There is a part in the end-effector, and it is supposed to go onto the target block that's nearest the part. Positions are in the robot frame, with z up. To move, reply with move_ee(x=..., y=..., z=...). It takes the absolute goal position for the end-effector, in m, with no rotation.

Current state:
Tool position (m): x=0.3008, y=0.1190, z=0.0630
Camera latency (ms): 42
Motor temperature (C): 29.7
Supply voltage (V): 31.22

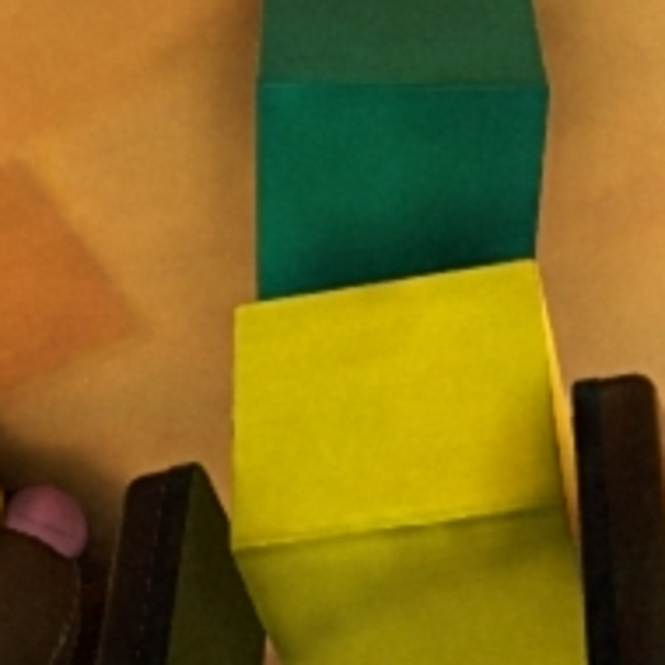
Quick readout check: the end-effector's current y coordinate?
0.1190 m
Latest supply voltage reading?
31.22 V
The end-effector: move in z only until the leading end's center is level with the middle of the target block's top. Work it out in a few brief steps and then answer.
Now at x=0.3008, y=0.1190, z=0.0630
Move by x=0.0000, y=0.0000, z=-0.0131
x: 0.3008 + 0.0000 = 0.3008
y: 0.1190 + 0.0000 = 0.1190
z: 0.0630 - 0.0131 = 0.0499
=> move_ee(x=0.3008, y=0.1190, z=0.0499)
